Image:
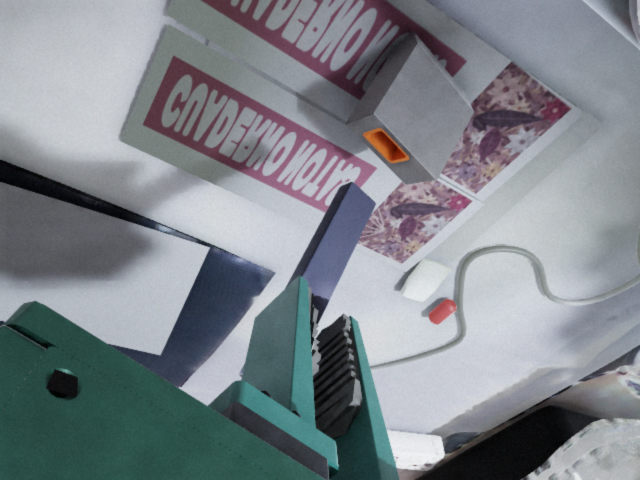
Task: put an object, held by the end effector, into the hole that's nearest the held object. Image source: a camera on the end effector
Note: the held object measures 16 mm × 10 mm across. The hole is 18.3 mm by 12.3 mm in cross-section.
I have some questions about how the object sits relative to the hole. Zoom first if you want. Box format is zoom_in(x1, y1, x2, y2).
zoom_in(250, 90, 460, 300)
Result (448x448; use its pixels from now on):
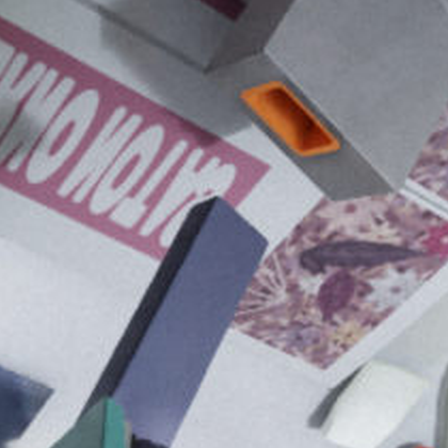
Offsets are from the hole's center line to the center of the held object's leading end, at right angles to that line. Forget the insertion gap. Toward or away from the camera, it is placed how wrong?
Too much toward the camera
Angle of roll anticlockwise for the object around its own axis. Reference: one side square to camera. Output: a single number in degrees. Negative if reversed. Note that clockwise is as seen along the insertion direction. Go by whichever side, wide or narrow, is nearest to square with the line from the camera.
-26
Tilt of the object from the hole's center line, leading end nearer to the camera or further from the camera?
further
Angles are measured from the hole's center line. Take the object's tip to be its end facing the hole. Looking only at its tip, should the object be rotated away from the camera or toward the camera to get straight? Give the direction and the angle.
Toward the camera, 8°
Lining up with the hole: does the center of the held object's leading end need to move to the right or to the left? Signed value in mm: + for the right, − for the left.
-0.5
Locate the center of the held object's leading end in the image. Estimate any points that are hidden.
(230, 223)
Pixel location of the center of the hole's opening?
(290, 120)
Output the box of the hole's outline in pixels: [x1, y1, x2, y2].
[245, 86, 335, 152]
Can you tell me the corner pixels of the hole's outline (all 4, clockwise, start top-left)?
(245, 97), (280, 86), (335, 143), (299, 152)
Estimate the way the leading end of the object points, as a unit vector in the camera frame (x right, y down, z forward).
[0.42, -0.79, 0.44]
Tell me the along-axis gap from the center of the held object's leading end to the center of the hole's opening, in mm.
29.4
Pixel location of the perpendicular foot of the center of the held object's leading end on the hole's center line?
(226, 226)
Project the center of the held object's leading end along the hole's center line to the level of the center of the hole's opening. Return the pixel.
(295, 116)
